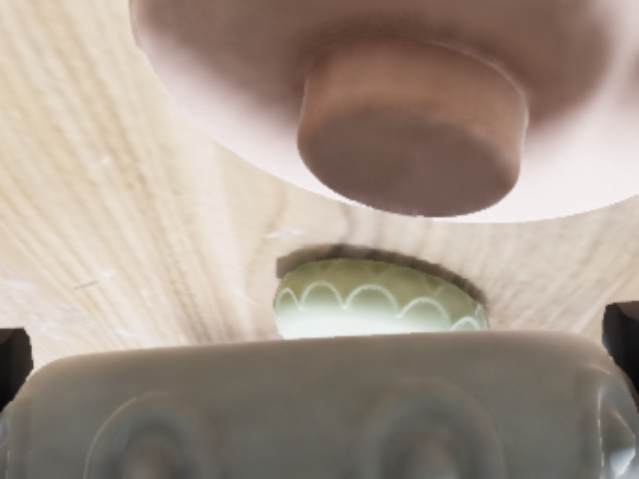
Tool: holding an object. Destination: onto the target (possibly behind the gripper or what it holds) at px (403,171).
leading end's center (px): (317, 344)
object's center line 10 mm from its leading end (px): (321, 452)
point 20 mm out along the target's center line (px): (376, 348)
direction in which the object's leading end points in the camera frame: [-0.05, -0.92, 0.38]
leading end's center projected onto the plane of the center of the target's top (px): (351, 173)
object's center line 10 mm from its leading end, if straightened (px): (296, 449)
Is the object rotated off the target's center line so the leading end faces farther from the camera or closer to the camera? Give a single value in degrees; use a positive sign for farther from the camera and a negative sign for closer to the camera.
-15
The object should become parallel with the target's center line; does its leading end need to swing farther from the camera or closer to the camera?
farther
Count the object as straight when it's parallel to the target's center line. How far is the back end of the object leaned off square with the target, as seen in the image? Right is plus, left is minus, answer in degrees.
14°
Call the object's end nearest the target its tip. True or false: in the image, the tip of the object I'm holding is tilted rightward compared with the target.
False
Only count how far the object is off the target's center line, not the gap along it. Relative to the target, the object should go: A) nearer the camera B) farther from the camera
A
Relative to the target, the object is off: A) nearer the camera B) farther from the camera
B
